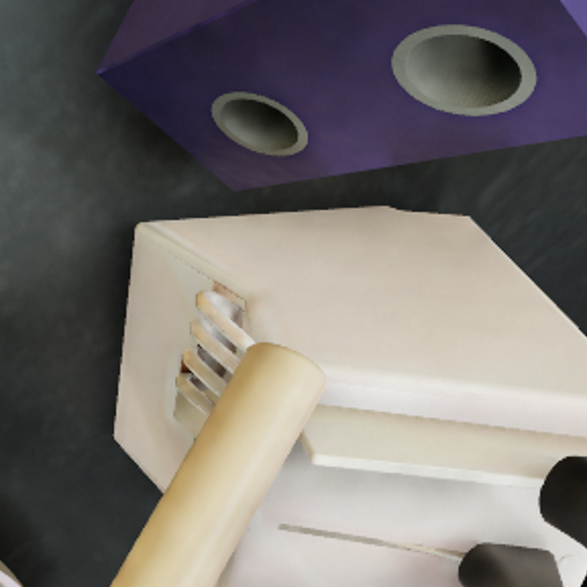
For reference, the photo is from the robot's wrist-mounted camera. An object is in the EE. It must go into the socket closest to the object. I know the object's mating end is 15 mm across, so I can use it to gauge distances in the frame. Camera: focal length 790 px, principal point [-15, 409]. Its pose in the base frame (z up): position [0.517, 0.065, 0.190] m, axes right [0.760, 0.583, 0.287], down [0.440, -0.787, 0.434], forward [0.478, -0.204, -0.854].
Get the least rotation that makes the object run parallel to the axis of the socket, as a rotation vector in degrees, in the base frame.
[0, 1, 3]
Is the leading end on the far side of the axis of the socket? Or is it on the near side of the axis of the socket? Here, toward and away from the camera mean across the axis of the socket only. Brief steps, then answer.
Leading end at [289, 361], socket at [460, 72]
Gap along the axis ≈ 56.8 mm
Pushed straight in, it lands at [428, 86]
Its miss has a component of 22.2 px to the far side
Scale that way ≈ 3.78 px/mm
Offset = 22.2 / 3.78 = 5.9 mm
So: far side
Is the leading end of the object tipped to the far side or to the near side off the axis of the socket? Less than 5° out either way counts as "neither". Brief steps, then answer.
If it were straight, the object would be seen about 74° from end-on
It's seen about 71° from end-on
Its rear end leans 74 - 71 = 3° to the near side, so its leading end points to the far side
So: neither
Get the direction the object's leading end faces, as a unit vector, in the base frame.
[0.06, 0.95, -0.31]
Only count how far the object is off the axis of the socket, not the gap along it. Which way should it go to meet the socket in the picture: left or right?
Right
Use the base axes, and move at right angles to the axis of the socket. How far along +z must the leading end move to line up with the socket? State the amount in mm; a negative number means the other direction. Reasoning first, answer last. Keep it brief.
Move right ≈ 3.8 mm, along [0.68, 0.22, 0.70]
Move to the far side ≈ -5.9 mm, along [0.73, -0.21, -0.65]
z: 3.8 × 0.7 + -5.9 × -0.65 = 6.5 mm
So: +6.5
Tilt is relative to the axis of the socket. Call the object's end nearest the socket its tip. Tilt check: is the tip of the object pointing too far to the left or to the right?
right
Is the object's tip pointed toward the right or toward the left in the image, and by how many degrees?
Toward the right, 2°
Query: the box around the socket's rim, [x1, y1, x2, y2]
[404, 34, 521, 107]
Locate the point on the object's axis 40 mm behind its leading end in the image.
[179, 558]
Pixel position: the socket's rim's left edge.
[405, 57]
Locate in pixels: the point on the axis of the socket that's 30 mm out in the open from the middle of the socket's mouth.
[385, 223]
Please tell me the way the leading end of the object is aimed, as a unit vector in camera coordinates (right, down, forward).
[0.51, -0.85, 0.10]
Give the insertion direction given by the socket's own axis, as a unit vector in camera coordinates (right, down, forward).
[0.47, -0.88, 0.07]
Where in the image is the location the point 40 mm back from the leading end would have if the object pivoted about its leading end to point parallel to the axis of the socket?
[187, 563]
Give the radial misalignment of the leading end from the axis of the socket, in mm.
7.0 mm
